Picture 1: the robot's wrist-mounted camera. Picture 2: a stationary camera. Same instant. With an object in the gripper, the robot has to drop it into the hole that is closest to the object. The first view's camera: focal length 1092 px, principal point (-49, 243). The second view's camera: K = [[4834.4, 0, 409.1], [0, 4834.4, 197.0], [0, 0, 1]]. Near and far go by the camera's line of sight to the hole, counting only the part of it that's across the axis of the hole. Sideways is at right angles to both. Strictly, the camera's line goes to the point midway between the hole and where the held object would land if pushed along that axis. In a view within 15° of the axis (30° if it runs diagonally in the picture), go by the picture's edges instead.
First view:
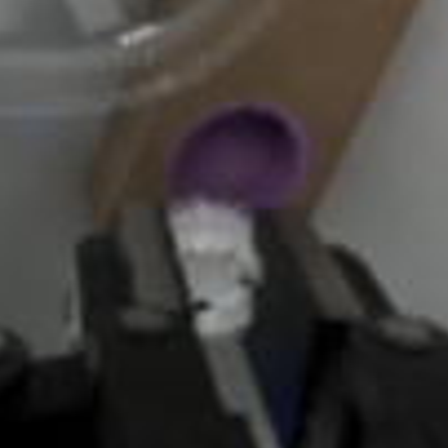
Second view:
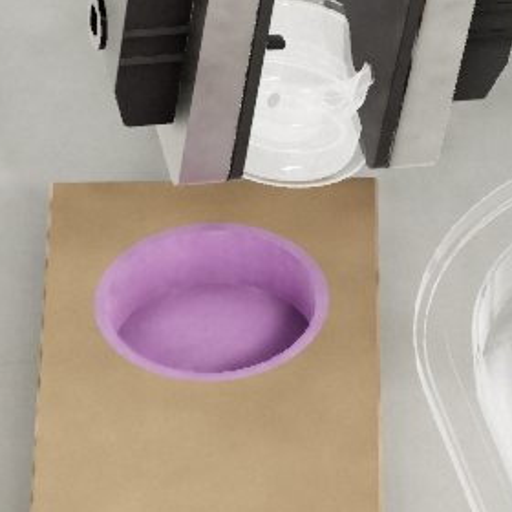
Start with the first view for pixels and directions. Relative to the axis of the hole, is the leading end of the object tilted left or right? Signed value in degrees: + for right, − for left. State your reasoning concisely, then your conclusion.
Leading end at (204, 246)
10 mm back along its center line: (207, 286)
If it were straight, that would be at (222, 283)
The difference has a component of 14.9 px left
At about 7.01 px/mm, that's 14.9 / 7.01 = 2.1 mm
Its rear end leans asin(2.1 / 10) = 12° that way, so its leading end points right
Answer: 12
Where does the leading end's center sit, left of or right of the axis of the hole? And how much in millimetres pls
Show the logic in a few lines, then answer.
Leading end at (204, 246), hole at (234, 167)
Gap along the axis ≈ 15.6 mm
Pushed straight in, it lands at (179, 195)
Its miss has a component of 61.9 px left
Scale that way ≈ 6.26 px/mm
Offset = 61.9 / 6.26 = 9.9 mm
Answer: 9.9 mm left
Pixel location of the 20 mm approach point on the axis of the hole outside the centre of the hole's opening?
(273, 231)
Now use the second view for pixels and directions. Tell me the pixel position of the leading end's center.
(277, 137)
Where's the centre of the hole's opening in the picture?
(211, 300)
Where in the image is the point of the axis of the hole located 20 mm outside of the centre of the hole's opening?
(204, 150)
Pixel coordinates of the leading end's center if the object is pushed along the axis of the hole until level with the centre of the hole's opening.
(281, 253)
